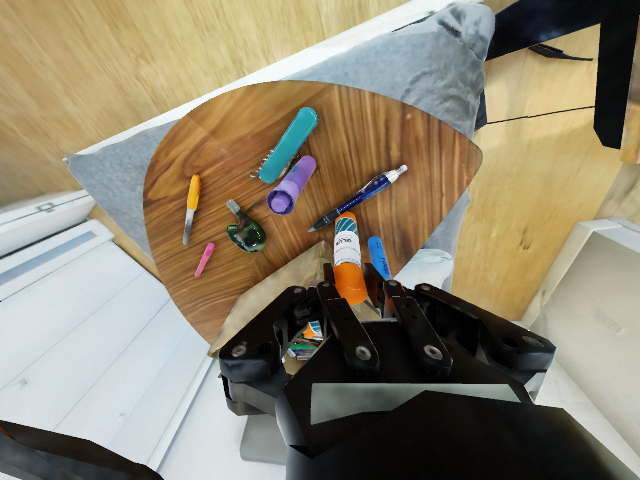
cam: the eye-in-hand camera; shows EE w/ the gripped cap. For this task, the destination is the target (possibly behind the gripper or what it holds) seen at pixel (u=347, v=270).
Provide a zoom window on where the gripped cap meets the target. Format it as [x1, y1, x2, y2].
[290, 220, 390, 320]
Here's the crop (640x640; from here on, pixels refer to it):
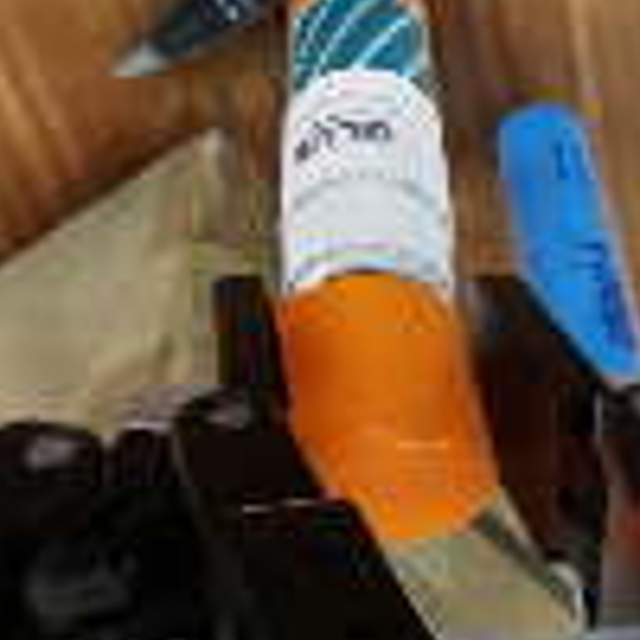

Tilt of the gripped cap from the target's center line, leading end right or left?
Left

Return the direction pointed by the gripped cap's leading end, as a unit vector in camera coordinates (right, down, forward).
[-0.03, -0.68, 0.73]

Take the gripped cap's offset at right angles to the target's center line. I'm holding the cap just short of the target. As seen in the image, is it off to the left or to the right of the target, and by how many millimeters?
To the left, 1.7 mm

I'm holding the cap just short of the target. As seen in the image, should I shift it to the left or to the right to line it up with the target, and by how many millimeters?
To the right, 1.7 mm

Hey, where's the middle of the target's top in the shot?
(370,323)

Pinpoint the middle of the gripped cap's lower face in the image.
(358,335)

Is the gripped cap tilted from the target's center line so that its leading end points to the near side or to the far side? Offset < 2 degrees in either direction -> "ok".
Near side

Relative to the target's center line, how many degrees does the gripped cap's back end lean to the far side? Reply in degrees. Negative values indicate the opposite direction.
10

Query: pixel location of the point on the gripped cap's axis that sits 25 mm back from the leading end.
(384,497)

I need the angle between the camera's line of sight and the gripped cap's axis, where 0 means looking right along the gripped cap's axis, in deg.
54 degrees

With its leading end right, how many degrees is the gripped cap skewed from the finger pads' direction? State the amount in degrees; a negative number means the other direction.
0

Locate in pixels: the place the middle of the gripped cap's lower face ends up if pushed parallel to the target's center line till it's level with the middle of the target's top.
(358,314)

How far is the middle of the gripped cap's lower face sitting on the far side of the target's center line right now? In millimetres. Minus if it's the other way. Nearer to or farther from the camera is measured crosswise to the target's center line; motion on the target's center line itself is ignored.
-1.7

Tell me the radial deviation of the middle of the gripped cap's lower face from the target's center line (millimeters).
2.4 mm
